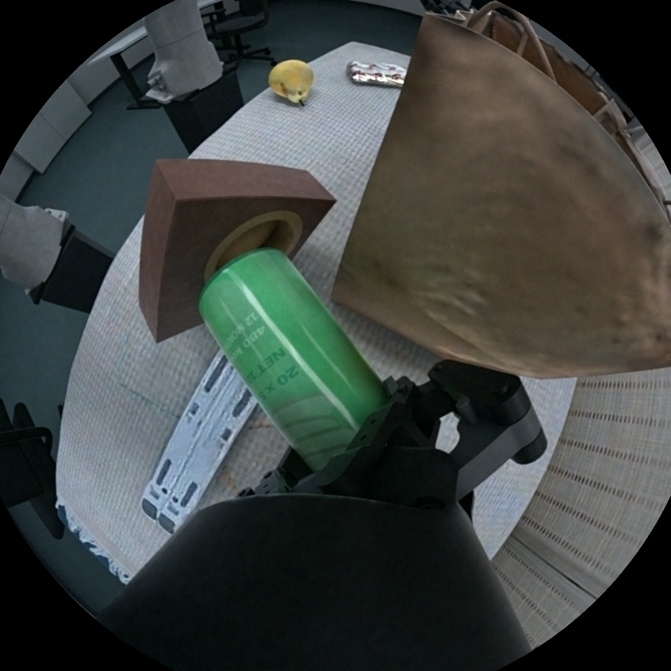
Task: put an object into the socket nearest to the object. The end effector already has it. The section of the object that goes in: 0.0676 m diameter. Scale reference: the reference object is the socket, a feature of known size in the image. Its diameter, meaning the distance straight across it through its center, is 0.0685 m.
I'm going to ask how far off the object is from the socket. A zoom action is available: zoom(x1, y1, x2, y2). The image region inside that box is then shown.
zoom(20, 150, 360, 490)
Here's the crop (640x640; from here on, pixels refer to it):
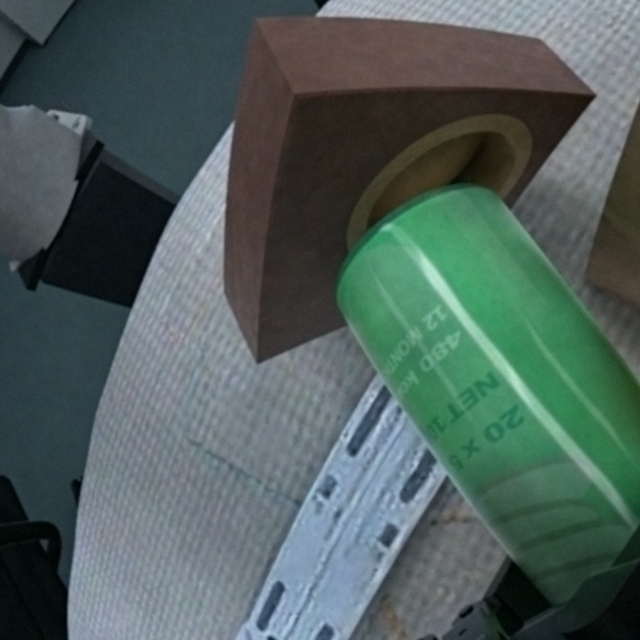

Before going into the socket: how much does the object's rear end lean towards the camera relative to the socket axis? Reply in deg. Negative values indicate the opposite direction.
-0.1

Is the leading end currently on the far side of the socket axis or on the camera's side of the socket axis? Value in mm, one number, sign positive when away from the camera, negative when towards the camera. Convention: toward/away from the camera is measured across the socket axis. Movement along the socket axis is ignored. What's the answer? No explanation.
-14.2

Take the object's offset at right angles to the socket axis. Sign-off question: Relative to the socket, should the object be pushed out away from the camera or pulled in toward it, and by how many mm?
Out away from the camera, 14.2 mm

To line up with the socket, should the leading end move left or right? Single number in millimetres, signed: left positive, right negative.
-19.1

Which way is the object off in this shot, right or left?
It's off to the left.

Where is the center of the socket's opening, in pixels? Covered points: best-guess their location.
(443, 197)

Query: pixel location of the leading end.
(417, 249)

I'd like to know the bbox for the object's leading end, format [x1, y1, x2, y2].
[334, 182, 494, 309]

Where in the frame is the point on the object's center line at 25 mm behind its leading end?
(455, 305)

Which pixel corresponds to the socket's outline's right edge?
(515, 149)

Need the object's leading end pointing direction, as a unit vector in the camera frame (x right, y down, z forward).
[-0.60, -0.80, 0.06]

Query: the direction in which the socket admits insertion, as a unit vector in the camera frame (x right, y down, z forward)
[-0.60, -0.79, 0.06]

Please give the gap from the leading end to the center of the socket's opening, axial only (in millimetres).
18.9

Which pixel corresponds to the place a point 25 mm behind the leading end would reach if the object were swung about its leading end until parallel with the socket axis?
(455, 305)

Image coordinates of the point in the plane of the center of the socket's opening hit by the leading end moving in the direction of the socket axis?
(392, 211)

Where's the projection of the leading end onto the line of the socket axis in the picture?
(468, 232)
